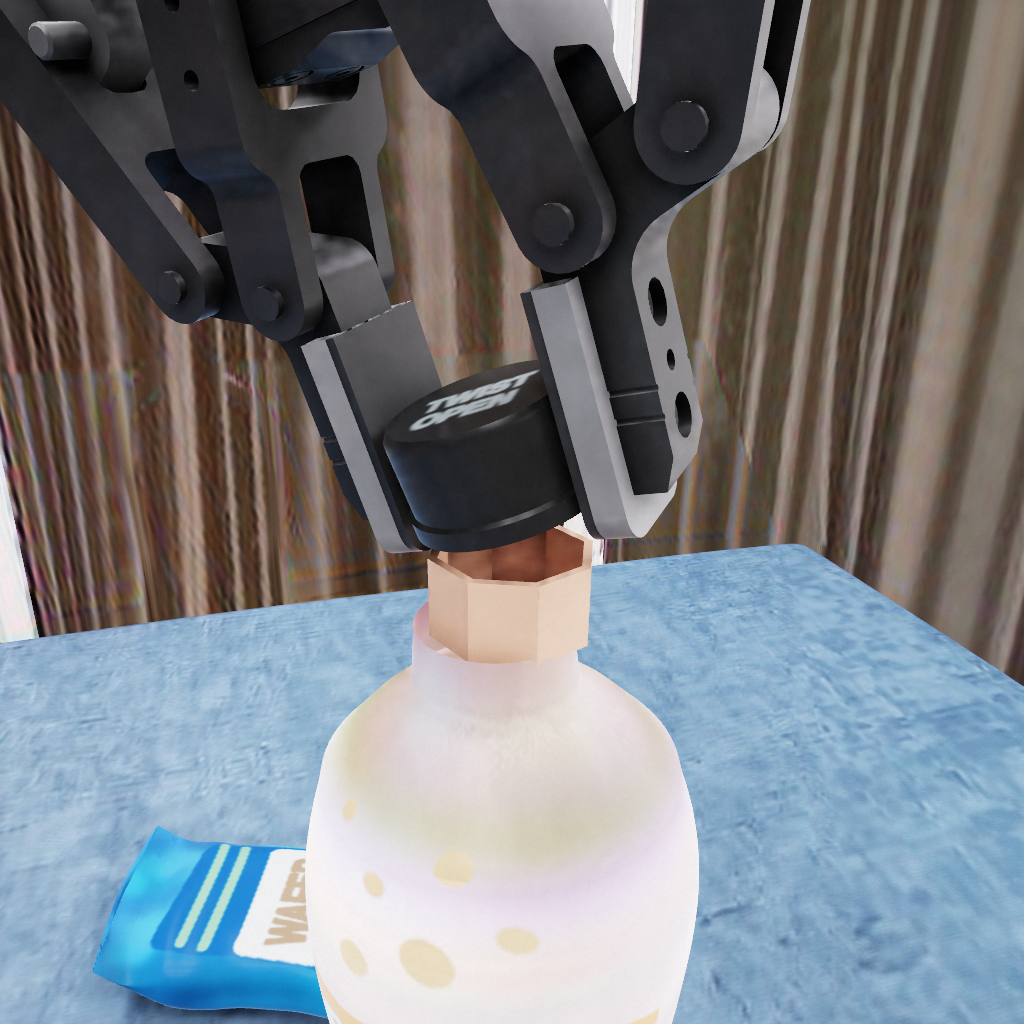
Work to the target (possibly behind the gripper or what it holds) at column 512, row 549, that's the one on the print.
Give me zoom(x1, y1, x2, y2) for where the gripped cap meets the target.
zoom(330, 320, 670, 660)
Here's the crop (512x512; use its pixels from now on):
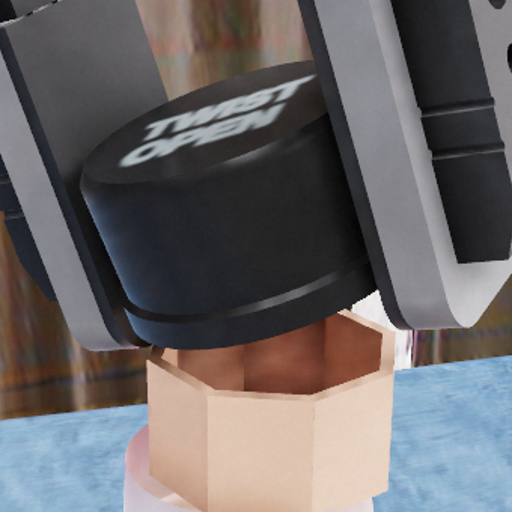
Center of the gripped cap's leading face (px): [277, 266]
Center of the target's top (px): [274, 345]
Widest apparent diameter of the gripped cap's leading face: 316 px
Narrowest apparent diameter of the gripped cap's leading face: 118 px
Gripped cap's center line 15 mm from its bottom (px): [230, 136]
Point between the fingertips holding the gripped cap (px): [284, 250]
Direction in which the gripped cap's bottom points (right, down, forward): [0.32, 0.87, 0.39]
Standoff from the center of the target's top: 8.7 mm
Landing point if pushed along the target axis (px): [276, 342]

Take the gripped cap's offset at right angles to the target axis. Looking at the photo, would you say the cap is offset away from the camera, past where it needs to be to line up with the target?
Yes

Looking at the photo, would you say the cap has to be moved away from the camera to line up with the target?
No

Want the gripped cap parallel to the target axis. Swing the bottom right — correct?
No

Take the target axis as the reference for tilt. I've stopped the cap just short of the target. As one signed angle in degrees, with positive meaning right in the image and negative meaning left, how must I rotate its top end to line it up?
19°

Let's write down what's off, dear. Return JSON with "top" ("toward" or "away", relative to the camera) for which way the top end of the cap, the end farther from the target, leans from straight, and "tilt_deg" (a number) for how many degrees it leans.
{"top": "toward", "tilt_deg": 2}

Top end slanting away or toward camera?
toward
